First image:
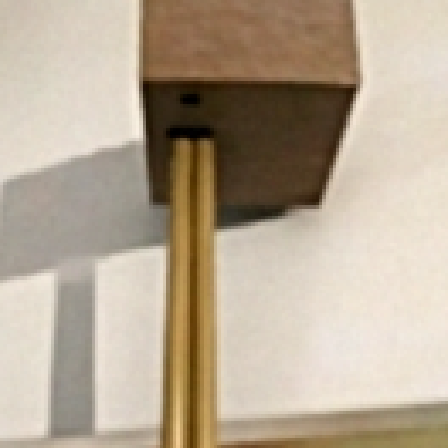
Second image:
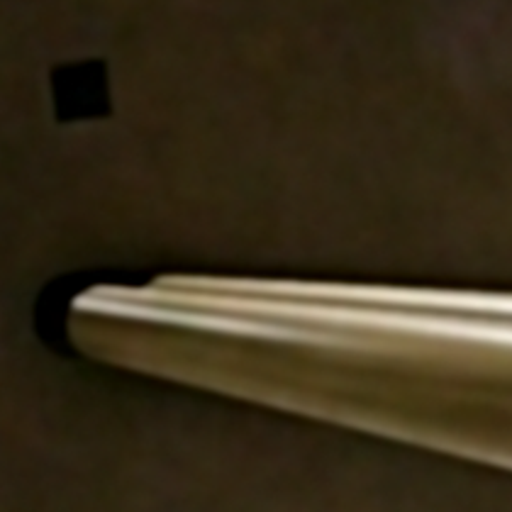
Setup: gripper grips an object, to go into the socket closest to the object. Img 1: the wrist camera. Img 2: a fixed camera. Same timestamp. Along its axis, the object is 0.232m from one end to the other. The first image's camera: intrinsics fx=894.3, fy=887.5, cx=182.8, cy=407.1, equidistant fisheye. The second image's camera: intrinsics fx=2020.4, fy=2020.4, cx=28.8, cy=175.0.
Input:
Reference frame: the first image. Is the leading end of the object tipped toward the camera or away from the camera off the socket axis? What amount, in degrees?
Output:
Toward, 1°

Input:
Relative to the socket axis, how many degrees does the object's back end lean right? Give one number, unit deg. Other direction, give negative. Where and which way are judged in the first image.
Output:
0

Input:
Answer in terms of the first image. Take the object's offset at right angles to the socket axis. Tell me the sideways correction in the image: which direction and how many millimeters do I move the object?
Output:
Left, 1 mm

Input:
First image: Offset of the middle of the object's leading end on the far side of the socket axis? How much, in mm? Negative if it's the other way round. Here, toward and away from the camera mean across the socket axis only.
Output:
1
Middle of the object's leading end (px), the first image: (192, 142)
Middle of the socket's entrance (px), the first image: (189, 133)
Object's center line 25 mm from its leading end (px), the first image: (191, 230)
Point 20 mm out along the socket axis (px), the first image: (189, 201)
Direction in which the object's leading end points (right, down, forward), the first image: [0.01, -0.98, 0.19]
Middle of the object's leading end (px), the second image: (131, 317)
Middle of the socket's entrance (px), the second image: (109, 310)
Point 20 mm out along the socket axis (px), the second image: (214, 318)
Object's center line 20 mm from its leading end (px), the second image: (240, 333)
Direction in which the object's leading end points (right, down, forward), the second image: [-0.30, 0.02, 0.95]
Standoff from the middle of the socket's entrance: 3 mm
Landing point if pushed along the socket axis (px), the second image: (119, 316)
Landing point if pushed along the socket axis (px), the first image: (192, 134)
